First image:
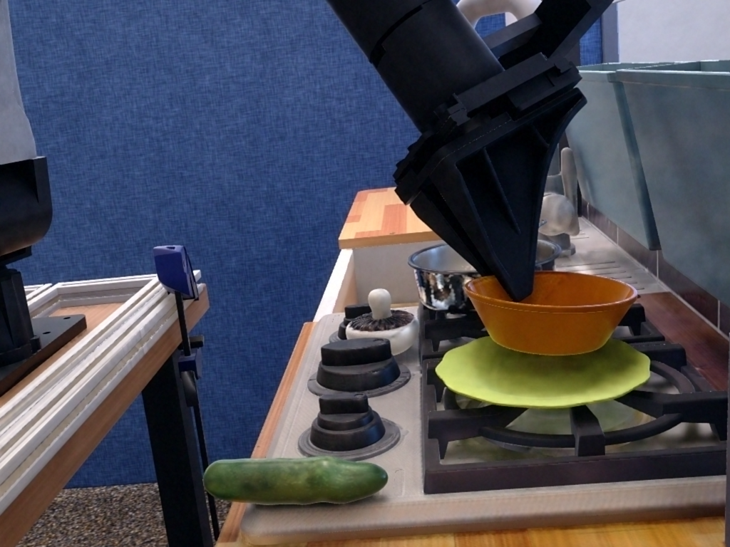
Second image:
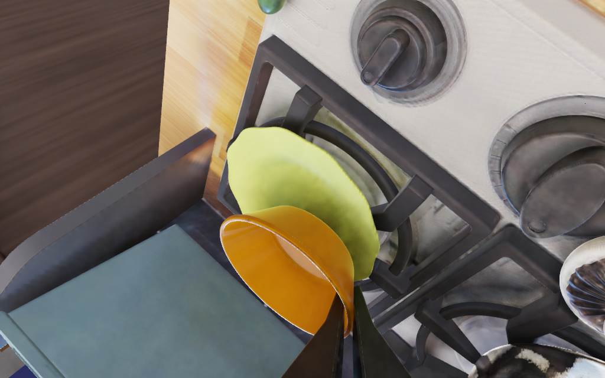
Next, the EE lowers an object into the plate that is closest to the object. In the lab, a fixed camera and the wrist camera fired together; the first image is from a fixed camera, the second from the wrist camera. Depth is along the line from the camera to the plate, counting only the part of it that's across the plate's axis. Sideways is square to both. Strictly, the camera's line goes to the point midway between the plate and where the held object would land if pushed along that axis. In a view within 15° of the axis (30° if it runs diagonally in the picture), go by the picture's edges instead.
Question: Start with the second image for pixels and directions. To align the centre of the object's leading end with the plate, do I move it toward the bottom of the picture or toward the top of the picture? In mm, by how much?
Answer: 18.2 mm up

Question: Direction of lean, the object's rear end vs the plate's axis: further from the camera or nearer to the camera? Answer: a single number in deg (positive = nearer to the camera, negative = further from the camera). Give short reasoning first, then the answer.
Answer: If it were straight, the object would be seen about 56° from end-on
It's seen about 62° from end-on
Its rear end leans 62 - 56 = 6° further from the camera, so its leading end points nearer to the camera
So: -6

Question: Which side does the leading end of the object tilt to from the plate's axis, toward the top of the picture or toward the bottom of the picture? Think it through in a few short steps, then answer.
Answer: Leading end at (311, 244)
20 mm back along its center line: (288, 271)
If it were straight, that would be at (287, 269)
The difference has a component of 2.5 px toward the bottom of the picture
At about 2.04 px/mm, that's 2.5 / 2.04 = 1.2 mm
Its rear end leans asin(1.2 / 20) = 3° that way, so its leading end points toward the top of the picture
So: up
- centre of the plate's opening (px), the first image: (550, 366)
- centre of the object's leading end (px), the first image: (547, 340)
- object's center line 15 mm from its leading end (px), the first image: (548, 310)
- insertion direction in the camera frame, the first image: [0.10, 0.97, 0.23]
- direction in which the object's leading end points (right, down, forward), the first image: [0.00, 0.98, 0.19]
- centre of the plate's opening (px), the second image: (293, 213)
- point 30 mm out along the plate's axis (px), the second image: (256, 247)
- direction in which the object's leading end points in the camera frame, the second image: [0.58, -0.61, 0.54]
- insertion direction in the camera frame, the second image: [0.59, -0.52, 0.62]
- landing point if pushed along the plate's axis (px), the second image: (318, 237)
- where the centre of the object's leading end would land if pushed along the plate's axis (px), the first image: (547, 353)

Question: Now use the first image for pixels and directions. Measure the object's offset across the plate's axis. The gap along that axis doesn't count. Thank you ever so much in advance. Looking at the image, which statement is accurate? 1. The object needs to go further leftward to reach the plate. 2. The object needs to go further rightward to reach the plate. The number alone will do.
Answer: 2

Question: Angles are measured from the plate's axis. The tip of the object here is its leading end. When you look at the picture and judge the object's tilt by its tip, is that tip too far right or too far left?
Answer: The tip is too far left.
